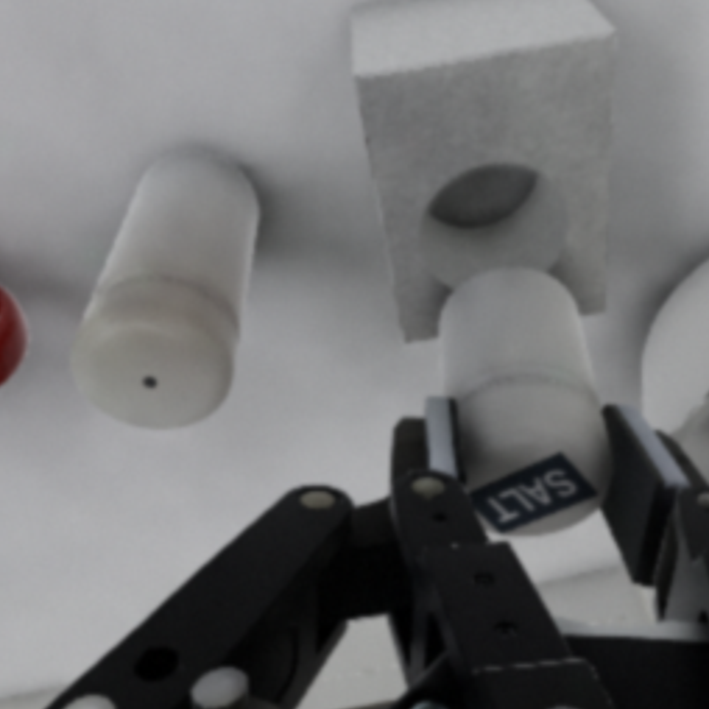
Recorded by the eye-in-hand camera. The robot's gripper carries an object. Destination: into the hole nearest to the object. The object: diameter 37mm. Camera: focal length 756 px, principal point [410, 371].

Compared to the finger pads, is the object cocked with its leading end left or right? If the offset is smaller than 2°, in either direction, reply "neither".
neither
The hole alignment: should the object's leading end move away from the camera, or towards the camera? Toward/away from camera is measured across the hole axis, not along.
towards
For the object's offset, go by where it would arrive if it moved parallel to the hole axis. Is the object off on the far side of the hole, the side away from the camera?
Yes
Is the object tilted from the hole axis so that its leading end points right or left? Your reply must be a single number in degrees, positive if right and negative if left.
5.5
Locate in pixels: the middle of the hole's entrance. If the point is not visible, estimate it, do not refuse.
[494, 233]
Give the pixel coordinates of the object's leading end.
[507, 319]
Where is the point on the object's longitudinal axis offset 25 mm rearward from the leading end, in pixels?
[515, 382]
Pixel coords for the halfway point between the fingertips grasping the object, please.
[521, 444]
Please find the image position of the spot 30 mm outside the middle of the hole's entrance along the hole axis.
[514, 301]
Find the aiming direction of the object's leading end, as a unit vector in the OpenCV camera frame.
[0.02, -0.67, 0.74]
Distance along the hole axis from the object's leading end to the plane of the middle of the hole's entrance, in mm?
6.2 mm
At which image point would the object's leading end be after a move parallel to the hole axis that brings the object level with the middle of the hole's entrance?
[503, 306]
